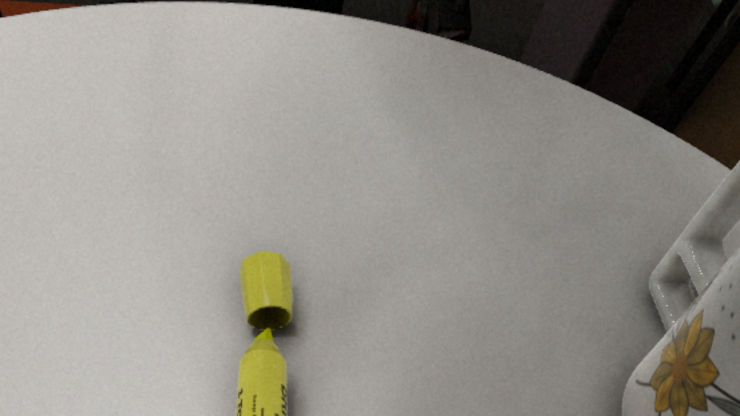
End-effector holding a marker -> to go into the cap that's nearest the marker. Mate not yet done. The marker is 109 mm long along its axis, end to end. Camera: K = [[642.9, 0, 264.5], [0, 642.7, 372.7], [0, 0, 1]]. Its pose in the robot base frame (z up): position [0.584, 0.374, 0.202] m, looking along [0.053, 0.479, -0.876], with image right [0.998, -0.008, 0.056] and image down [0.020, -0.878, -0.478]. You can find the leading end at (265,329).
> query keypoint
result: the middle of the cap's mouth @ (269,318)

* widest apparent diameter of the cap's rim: 41 px
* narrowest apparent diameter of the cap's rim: 22 px
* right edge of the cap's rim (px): (290,316)
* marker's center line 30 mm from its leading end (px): (263,397)
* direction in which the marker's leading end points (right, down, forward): [0.02, -0.77, 0.64]
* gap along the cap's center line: 4.5 mm
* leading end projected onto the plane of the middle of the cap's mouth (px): (264,319)
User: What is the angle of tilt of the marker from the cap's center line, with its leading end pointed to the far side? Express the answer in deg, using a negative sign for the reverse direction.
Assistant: 11
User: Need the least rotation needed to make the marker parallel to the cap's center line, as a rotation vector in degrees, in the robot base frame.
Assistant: [11, 1, 7]
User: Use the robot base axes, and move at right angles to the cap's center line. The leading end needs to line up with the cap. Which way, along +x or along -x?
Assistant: +x
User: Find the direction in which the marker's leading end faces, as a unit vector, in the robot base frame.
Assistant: [0.04, 0.98, -0.19]
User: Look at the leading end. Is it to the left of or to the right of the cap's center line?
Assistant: left
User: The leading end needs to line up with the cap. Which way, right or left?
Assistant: right
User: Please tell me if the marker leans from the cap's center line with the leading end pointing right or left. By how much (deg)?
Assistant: right, 5 deg
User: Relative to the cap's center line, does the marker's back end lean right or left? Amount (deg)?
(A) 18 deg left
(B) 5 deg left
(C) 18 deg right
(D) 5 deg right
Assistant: B
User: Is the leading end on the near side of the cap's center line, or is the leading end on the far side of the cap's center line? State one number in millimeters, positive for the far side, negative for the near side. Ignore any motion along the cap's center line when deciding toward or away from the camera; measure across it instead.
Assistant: 0.0
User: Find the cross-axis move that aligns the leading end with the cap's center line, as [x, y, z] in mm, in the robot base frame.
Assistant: [2.0, 0.2, 0.3]
